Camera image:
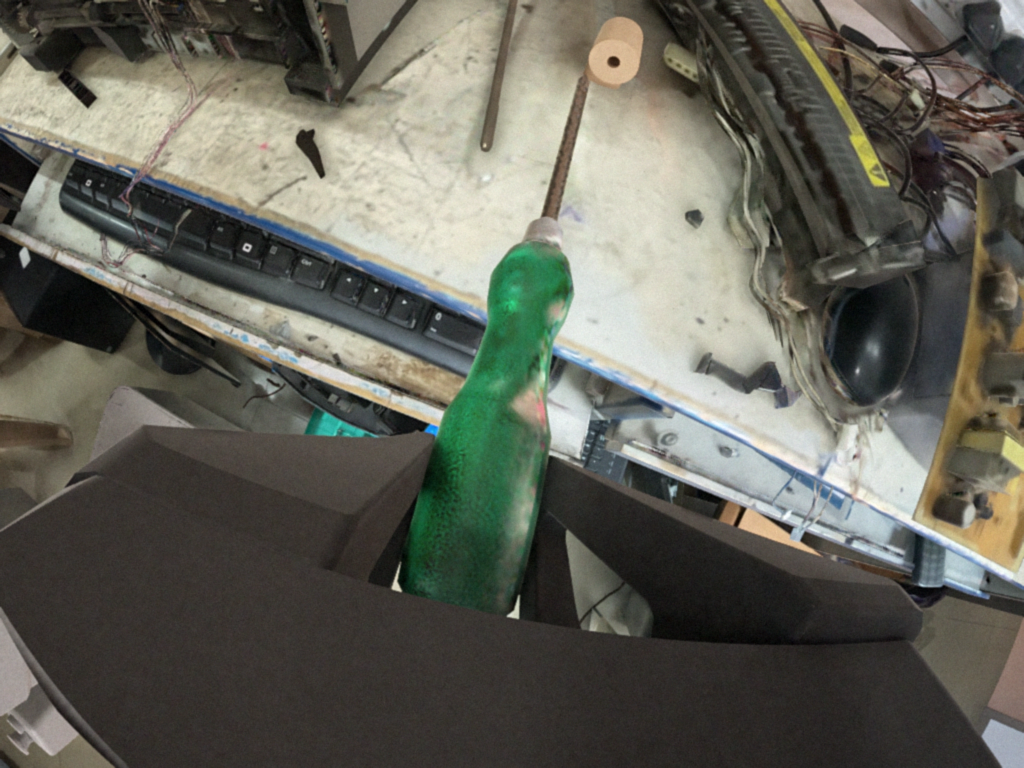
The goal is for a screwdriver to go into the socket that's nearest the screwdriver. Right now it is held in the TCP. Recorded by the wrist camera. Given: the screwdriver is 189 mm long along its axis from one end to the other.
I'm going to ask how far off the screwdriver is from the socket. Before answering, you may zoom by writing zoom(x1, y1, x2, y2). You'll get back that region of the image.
zoom(530, 30, 630, 130)
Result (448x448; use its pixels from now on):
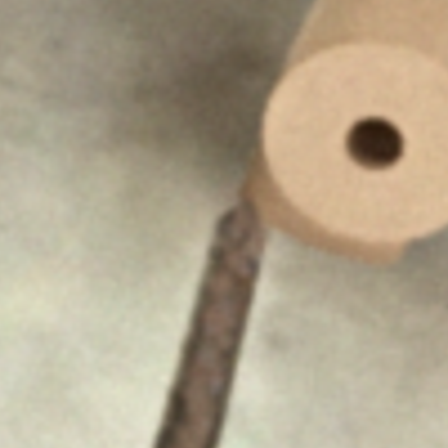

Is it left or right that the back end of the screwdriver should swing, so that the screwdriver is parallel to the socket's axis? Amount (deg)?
3.7° left

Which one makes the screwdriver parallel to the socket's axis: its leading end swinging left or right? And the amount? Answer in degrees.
3.7° right

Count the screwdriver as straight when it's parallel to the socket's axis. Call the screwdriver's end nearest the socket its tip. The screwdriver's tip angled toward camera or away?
toward

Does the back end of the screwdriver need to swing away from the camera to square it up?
No

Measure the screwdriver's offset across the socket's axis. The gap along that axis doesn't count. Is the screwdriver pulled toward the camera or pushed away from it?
pushed

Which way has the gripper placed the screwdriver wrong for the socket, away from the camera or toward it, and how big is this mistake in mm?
Away from the camera, 3 mm.

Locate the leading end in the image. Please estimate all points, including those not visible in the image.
(246,205)

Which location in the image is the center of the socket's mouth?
(374,144)

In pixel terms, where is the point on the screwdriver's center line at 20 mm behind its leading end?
(221,308)

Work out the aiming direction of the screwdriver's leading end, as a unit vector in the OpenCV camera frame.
[0.21, -0.89, 0.41]

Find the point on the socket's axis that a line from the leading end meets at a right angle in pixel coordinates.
(354,209)

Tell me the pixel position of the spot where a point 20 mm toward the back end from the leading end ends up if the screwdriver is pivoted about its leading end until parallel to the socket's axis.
(212,285)

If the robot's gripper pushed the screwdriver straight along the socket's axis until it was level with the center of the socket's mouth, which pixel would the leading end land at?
(274,140)

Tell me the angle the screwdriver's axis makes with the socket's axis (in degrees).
6.6
